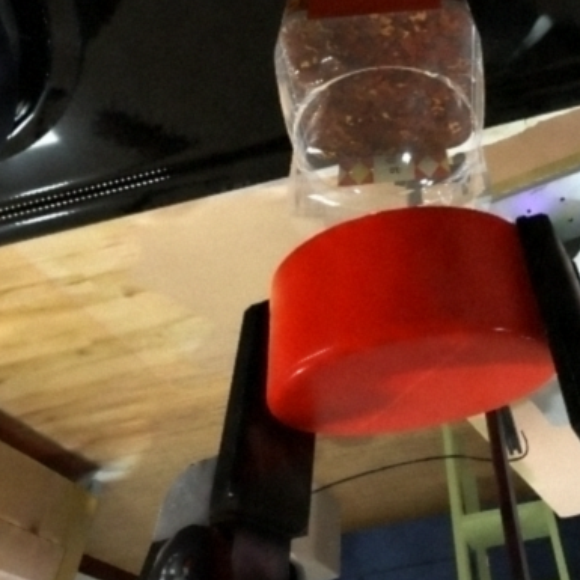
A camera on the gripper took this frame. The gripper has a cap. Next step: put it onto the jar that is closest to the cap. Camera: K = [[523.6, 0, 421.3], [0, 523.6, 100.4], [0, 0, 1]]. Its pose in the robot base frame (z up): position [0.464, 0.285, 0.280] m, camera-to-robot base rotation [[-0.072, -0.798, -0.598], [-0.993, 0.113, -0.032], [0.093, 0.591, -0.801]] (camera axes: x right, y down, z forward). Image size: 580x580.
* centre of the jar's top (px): (391, 203)
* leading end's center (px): (406, 280)
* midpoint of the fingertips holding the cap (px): (407, 266)
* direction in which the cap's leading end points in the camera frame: [-0.15, -0.70, 0.70]
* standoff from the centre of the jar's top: 22 mm
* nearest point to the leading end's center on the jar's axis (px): (396, 279)
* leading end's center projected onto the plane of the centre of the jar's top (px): (400, 204)
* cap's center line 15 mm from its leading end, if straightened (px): (412, 348)
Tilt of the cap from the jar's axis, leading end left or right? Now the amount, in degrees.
3.0° left
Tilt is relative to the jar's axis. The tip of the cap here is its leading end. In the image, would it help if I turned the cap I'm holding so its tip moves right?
Yes
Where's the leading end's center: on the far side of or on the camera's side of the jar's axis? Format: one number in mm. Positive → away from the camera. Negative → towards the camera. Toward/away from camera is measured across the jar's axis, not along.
+1
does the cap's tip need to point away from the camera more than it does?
yes
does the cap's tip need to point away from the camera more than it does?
yes
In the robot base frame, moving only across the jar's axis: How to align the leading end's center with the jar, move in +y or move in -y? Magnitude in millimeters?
2 mm +y
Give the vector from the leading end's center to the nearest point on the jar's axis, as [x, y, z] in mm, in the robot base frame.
[0.9, 2.2, 0.0]
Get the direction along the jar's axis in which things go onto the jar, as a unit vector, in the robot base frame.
[0.00, 0.00, -1.00]
